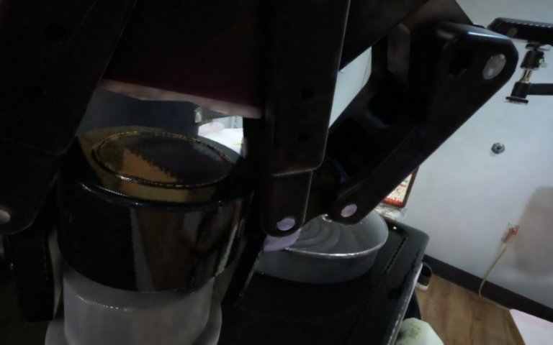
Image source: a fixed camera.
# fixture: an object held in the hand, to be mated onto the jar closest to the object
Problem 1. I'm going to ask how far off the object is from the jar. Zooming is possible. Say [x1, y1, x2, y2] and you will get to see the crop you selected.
[30, 45, 330, 345]
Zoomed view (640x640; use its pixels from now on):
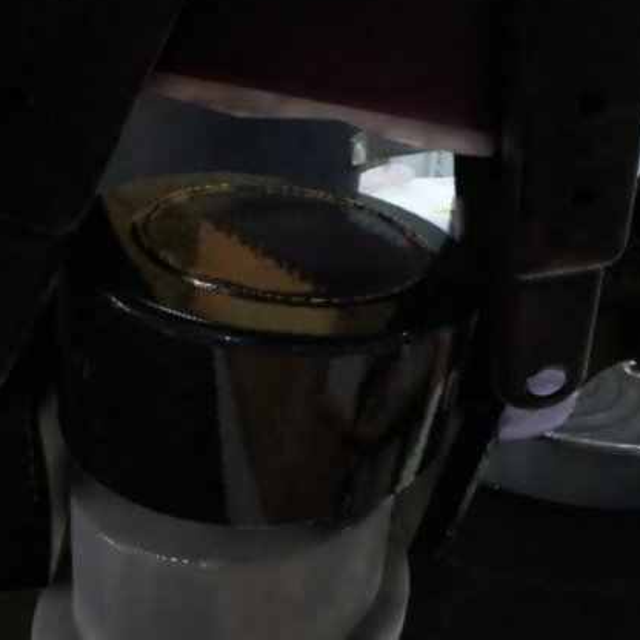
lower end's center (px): (274, 391)
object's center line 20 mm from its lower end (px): (294, 249)
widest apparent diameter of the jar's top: 329 px
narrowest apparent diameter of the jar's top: 183 px
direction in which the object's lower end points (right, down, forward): [-0.26, 0.89, 0.38]

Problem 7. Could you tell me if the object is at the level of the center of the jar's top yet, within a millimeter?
no
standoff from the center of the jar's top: 10.1 mm
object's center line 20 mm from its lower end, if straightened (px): (286, 242)
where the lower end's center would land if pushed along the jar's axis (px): (269, 458)
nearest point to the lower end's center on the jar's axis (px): (254, 386)

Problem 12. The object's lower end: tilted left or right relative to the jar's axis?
left

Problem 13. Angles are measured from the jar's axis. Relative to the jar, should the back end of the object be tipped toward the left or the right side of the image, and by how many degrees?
Toward the left side, 2.5 degrees

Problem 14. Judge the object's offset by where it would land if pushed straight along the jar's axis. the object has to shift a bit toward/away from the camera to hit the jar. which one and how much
away, 1.1 mm

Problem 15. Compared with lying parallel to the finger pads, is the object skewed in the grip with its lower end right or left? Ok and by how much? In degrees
right, 1.0°

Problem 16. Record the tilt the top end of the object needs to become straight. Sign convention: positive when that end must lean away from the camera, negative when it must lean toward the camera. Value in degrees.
5.8°

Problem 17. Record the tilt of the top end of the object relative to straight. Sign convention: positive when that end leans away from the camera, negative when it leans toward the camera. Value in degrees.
-5.8°
